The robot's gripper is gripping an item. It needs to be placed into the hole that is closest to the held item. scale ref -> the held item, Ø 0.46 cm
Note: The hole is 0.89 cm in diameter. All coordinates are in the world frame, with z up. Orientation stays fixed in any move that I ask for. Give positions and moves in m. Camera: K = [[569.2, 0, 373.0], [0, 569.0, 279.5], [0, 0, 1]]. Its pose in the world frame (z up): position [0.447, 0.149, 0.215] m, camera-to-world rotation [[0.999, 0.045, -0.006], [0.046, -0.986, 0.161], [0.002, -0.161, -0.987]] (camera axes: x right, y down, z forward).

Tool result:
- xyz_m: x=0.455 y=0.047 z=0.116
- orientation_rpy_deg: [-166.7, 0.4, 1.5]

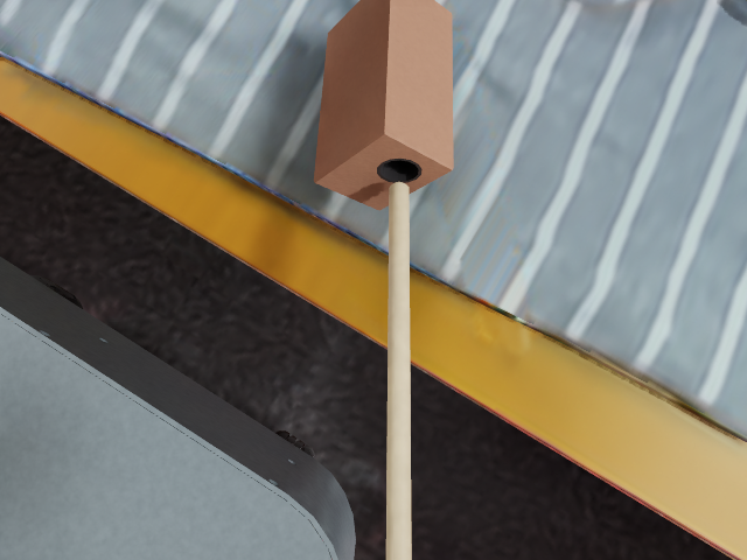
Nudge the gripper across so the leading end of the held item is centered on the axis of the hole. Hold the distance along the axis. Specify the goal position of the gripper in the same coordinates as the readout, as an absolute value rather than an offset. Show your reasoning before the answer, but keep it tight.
Now at x=0.455 y=0.047 z=0.116
Move by x=0.000 y=0.000 z=0.002
x: 0.455 + 0.000 = 0.455
y: 0.047 + 0.000 = 0.047
z: 0.116 + 0.002 = 0.118
Answer: x=0.455 y=0.047 z=0.118

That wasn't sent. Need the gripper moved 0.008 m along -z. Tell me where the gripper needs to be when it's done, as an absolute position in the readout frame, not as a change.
x=0.455 y=0.047 z=0.108

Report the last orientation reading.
[-166.7, 0.4, 1.5]
